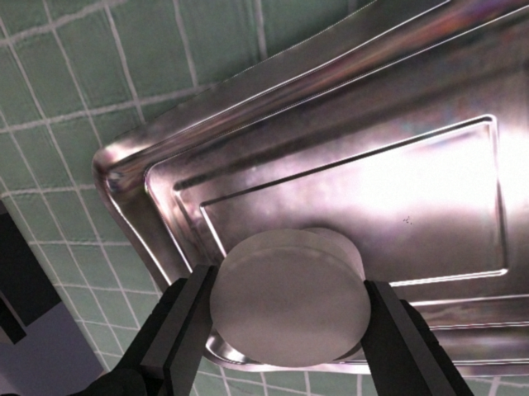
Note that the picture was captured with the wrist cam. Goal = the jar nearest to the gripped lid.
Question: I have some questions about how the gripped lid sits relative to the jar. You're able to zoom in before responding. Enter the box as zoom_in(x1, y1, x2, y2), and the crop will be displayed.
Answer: zoom_in(150, 80, 450, 380)
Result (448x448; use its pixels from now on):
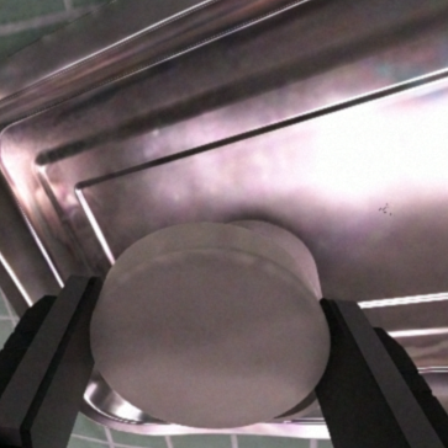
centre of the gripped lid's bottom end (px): (205, 313)
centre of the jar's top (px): (243, 366)
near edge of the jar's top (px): (255, 303)
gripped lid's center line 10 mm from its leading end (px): (206, 346)
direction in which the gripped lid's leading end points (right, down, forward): [0.08, -0.37, 0.92]
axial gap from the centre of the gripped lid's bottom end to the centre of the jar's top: 5.7 mm
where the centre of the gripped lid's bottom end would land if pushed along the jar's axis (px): (209, 298)
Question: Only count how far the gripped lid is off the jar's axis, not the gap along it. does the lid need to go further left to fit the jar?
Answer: no
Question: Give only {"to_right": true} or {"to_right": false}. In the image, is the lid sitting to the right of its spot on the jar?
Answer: {"to_right": false}
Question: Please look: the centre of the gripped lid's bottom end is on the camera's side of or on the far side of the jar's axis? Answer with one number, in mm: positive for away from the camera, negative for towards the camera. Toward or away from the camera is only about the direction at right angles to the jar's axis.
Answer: -21.5
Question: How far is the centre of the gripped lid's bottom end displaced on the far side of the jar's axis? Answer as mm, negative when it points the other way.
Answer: -21.5
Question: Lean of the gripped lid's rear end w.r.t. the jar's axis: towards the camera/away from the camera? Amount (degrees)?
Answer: 1° towards
